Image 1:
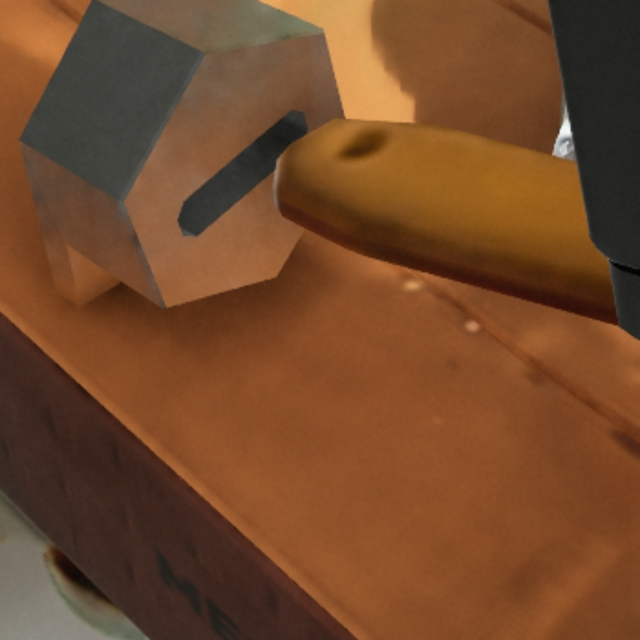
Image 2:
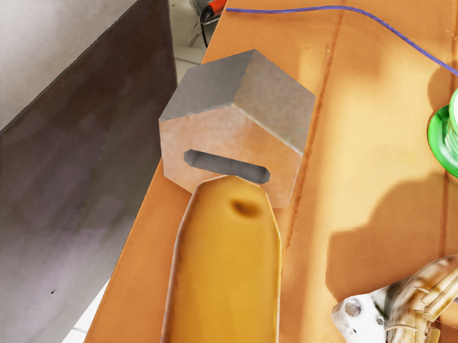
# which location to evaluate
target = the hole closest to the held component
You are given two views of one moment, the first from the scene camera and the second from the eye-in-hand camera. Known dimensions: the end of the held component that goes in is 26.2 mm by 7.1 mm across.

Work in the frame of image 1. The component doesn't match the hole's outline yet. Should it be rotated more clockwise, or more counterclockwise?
It should be rotated more counterclockwise.

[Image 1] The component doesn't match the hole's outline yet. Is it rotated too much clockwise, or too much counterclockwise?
It's rotated too much clockwise.

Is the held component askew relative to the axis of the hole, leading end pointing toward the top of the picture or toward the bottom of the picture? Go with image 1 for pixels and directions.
down

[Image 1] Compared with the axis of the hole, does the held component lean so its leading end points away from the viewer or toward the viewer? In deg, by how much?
toward, 4°

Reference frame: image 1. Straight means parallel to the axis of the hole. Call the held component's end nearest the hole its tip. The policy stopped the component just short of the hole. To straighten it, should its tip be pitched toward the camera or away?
Its tip should be pitched away from the camera.
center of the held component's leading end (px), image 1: (292, 152)
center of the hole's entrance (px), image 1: (243, 173)
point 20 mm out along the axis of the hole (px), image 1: (332, 222)
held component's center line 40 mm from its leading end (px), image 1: (523, 226)
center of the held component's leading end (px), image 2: (238, 179)
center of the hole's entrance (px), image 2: (226, 166)
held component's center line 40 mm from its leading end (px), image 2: (220, 315)
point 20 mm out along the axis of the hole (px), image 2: (206, 218)
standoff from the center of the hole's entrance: 7 mm
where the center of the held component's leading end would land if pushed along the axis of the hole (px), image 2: (244, 163)
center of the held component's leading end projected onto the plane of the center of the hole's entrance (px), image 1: (263, 137)

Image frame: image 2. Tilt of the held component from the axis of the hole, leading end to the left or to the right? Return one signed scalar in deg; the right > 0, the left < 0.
-9

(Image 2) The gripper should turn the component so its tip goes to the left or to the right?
So the tip goes to the right.
